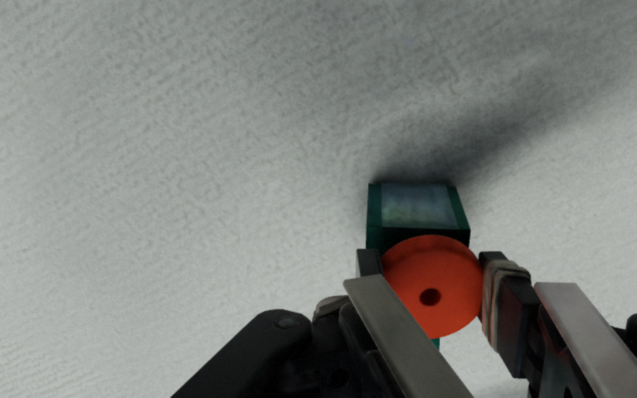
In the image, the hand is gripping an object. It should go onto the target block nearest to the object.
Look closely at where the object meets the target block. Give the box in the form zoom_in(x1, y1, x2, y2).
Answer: zoom_in(330, 158, 570, 398)
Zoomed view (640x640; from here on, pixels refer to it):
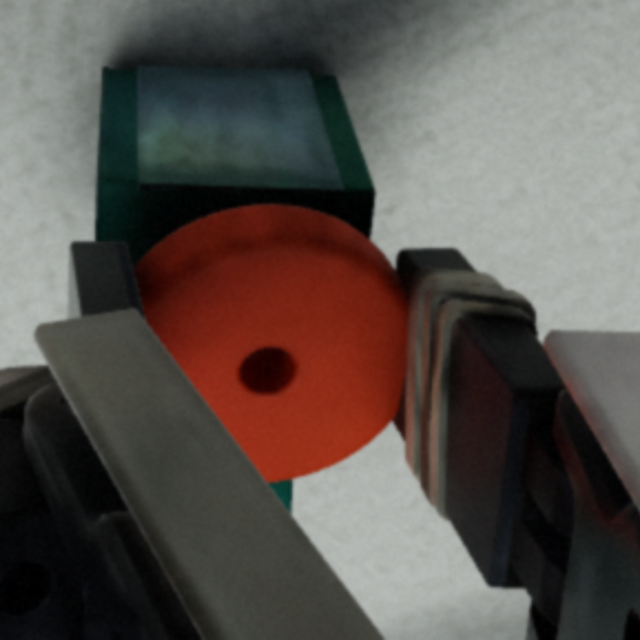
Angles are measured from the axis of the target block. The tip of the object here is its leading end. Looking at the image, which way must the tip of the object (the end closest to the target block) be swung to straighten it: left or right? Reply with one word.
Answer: right
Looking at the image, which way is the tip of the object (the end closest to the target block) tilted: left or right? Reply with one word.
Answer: left
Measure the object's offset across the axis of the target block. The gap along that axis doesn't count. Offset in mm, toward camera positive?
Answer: -1.4 mm
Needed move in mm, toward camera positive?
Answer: 1.4 mm
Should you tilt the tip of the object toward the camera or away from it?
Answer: away
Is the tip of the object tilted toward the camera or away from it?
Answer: toward
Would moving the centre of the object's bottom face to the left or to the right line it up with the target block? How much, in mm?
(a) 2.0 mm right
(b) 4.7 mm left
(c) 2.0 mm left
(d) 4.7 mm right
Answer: c
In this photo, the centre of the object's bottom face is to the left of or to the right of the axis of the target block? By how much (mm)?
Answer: 2.0 mm right
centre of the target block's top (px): (230,275)
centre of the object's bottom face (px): (253,324)
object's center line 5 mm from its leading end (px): (261,349)
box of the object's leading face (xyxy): [107, 199, 400, 439]
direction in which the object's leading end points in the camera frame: [-0.01, -0.46, 0.89]
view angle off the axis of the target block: 30.9°
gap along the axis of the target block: 10.1 mm
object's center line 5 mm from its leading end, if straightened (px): (256,347)
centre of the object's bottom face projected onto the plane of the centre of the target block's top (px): (247,282)
